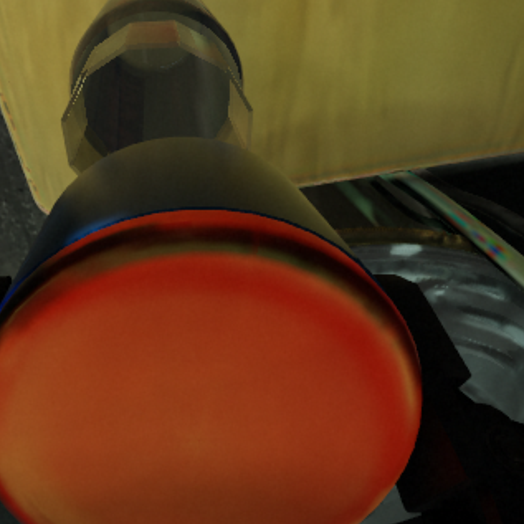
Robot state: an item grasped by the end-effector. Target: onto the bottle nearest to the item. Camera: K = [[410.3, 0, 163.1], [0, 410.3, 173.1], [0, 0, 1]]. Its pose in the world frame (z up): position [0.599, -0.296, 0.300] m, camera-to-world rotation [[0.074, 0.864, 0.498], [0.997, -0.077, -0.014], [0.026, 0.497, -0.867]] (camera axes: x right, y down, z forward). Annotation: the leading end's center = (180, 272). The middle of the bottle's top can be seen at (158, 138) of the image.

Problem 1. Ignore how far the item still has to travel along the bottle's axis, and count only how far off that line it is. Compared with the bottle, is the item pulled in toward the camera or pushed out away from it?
Pushed out

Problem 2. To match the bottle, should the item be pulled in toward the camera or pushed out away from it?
Pulled in

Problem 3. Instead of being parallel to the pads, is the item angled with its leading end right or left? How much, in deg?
0 deg

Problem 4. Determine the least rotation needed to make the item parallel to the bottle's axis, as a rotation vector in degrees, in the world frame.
[1, 12, 0]

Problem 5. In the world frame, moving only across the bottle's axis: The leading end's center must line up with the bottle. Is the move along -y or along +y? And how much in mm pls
-y, 3.2 mm

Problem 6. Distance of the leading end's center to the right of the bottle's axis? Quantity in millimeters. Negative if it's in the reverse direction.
+3.5

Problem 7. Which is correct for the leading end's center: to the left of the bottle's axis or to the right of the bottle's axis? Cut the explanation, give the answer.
Right

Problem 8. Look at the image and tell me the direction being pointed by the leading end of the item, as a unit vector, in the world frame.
[0.21, -0.01, -0.98]

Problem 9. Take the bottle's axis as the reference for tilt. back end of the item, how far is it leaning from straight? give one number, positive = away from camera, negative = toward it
-12°

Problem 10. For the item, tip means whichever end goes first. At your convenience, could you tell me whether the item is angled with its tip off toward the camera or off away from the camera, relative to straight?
Away
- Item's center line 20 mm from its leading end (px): (186, 331)
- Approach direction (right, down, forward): [-0.03, -0.50, 0.87]
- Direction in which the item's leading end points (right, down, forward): [-0.02, -0.30, 0.95]
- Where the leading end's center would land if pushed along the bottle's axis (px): (172, 179)
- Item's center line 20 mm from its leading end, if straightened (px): (186, 349)
